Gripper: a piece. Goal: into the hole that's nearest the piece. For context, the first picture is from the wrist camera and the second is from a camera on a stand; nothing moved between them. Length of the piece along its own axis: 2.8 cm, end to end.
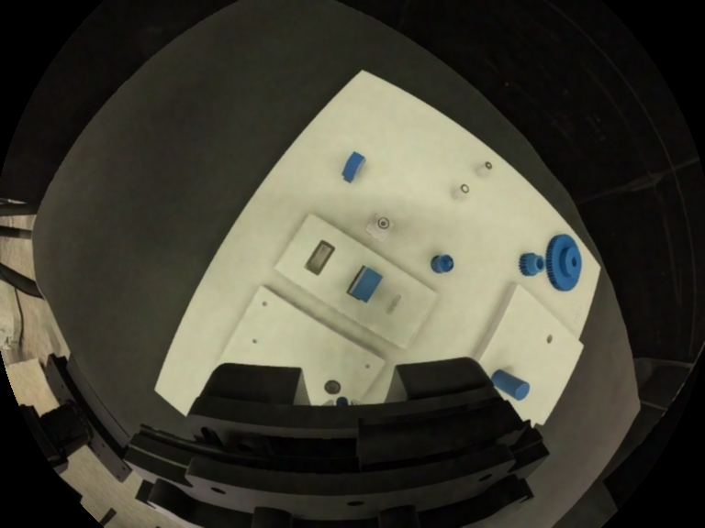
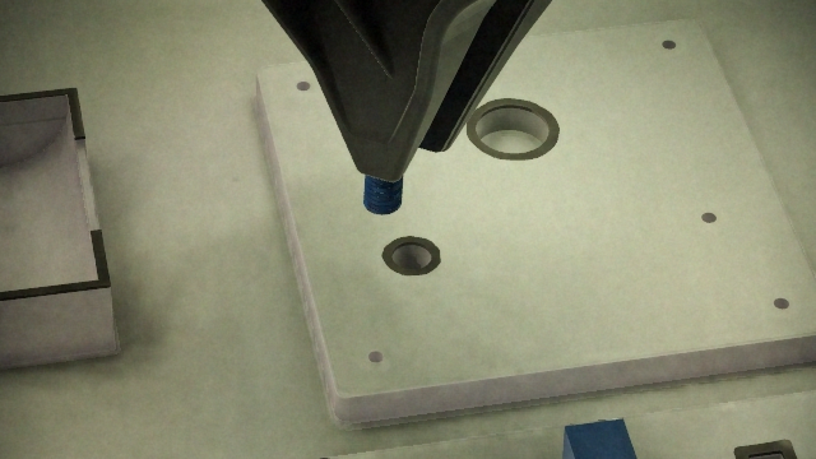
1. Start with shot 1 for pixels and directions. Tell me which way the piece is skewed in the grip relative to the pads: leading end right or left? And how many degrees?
Can't tell exactly from this view: probably between 6 degrees left and 23 degrees right. A closer look or another angle would help.

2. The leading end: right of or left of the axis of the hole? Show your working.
Leading end at x=342, y=401, hole at x=332, y=387
Gap along the axis ≈ 17.7 mm
Pushed straight in, it lands at x=341, y=390
Its miss has a component of 8.2 px right
Scale that way ≈ 1.3 px/mm
Offset = 8.2 / 1.3 = 6.3 mm
=> right

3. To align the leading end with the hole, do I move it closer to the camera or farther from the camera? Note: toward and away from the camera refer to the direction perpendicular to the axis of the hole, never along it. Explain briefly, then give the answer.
Shot 1: leading end at x=342, y=401, hole at x=332, y=387
Shot 2: leading end at x=382, y=203, hole at x=411, y=255
Let g be the gap along the axis, d the offset away from shot 1's camera, and s the offset to the right in shot 1
s ≈ 6.3 mm
In shot 1 it looks 10.3 mm out along the axis: 0.42 g + 0.91 d - 0.03 s = 10.3
In shot 2 it looks 11.1 mm out along the axis: 0.72 g + 0.47 d - 0.51 s = 11.1
Solving: g = 17.7 mm, d = 3.4 mm
=> closer
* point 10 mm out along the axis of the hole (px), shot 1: x=332, y=393
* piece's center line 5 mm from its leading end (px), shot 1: x=342, y=404
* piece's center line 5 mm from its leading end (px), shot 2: x=383, y=186
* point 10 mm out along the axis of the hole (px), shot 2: x=413, y=223
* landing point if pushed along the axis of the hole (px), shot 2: x=381, y=261

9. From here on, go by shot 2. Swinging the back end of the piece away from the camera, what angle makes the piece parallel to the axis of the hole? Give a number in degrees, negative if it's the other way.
0
